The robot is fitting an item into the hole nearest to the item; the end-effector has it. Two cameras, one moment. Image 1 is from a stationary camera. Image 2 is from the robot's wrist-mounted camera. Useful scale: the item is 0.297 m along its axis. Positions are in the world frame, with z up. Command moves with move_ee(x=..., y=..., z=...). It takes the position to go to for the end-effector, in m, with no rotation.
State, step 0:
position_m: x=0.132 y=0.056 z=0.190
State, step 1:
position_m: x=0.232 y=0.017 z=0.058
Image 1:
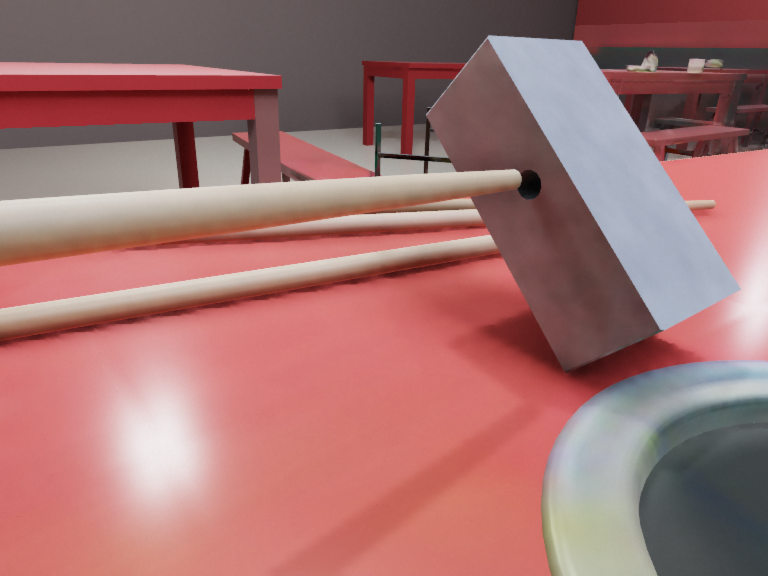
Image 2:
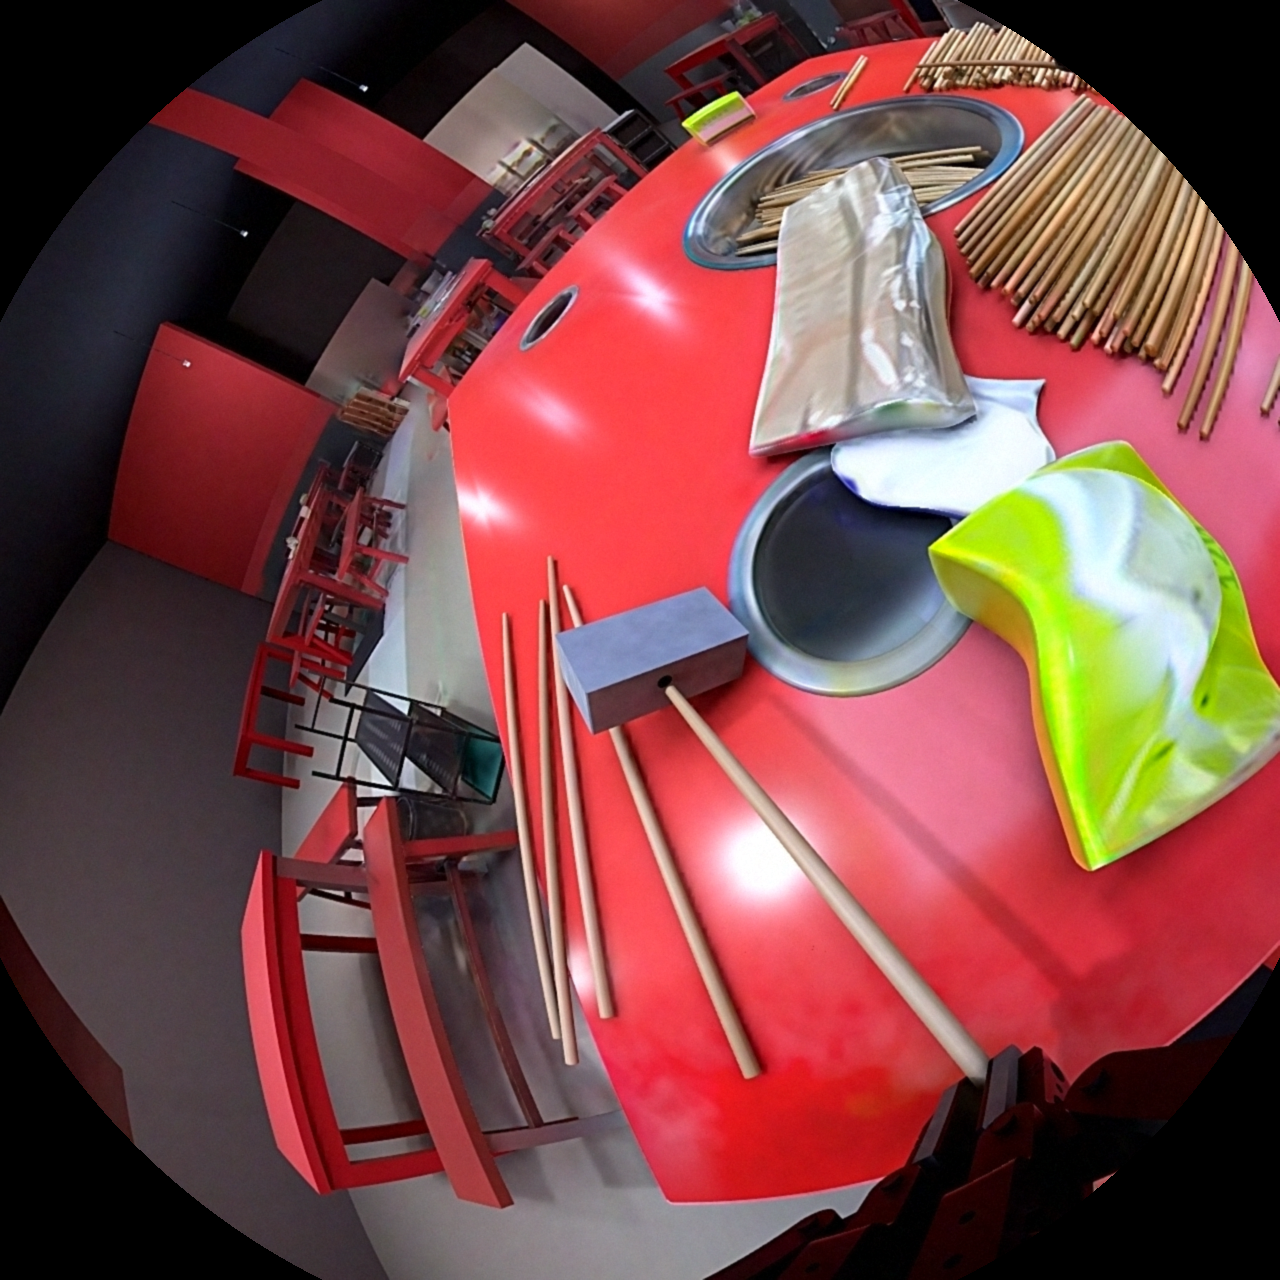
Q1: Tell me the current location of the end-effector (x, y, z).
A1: x=0.232 y=0.017 z=0.058
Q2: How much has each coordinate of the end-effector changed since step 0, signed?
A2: x=0.100 y=-0.039 z=-0.132
